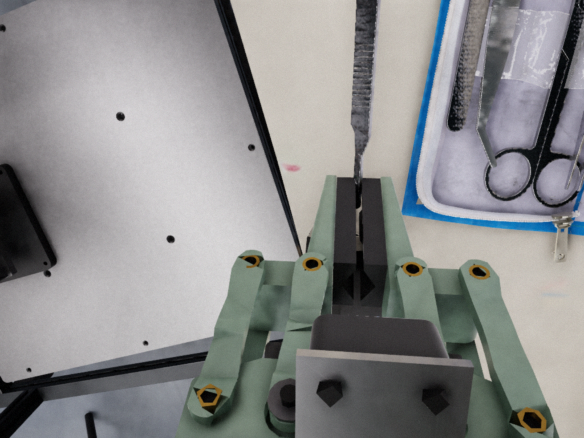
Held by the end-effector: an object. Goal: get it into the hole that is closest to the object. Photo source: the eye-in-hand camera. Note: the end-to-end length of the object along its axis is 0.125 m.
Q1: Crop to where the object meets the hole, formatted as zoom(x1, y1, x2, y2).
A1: zoom(290, 140, 400, 250)
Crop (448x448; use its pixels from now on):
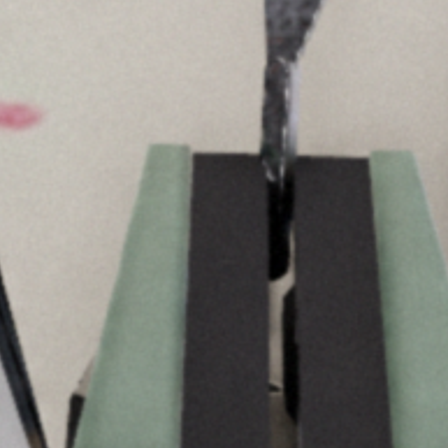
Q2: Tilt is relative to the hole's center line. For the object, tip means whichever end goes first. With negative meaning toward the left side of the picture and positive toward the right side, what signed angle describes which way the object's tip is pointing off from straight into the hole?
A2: +3.9°
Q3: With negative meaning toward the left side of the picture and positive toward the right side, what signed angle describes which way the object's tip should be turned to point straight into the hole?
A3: -3.9°
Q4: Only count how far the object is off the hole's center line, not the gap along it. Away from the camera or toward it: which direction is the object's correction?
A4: Toward the camera.
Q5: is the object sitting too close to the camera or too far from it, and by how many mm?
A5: too far from the camera, 2 mm
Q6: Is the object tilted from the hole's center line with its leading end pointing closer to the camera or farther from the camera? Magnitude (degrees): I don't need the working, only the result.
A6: 1.7° farther
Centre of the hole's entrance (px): x=255, y=386
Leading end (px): x=270, y=280
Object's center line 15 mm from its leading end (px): x=278, y=136
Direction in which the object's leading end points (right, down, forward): [-0.01, 0.95, 0.33]
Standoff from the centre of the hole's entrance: 11 mm
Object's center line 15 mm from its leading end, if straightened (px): x=289, y=136
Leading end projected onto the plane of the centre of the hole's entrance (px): x=258, y=378
